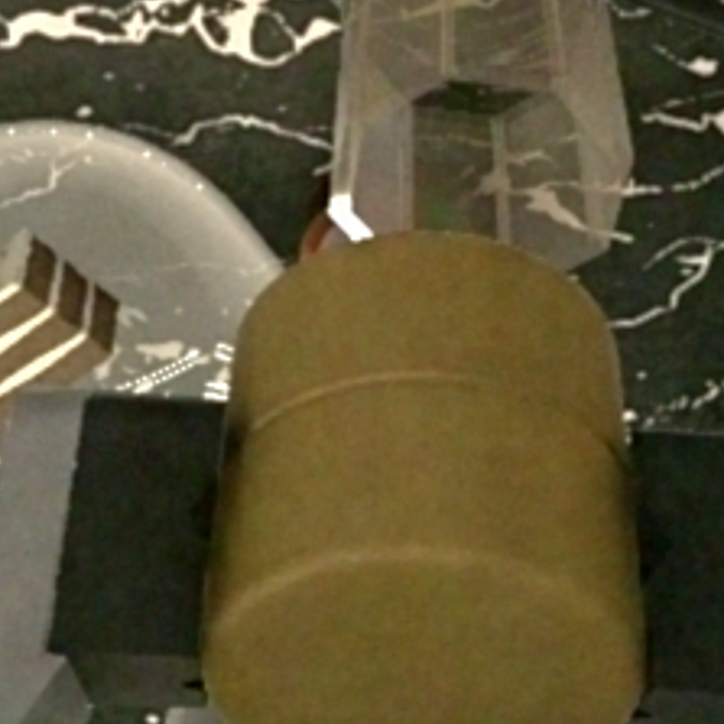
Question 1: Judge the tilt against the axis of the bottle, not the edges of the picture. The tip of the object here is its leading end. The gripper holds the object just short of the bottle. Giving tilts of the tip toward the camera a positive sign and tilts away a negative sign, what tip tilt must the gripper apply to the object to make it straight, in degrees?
-5°
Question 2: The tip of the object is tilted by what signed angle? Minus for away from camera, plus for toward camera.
+5°
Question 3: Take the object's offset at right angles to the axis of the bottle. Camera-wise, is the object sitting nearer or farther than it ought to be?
farther
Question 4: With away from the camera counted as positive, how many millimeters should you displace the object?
-10.0 mm
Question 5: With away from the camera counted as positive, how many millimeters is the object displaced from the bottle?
10.0 mm
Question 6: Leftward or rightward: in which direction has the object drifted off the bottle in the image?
Leftward
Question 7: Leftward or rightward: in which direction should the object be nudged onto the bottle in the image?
Rightward
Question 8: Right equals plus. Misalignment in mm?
-4.6 mm
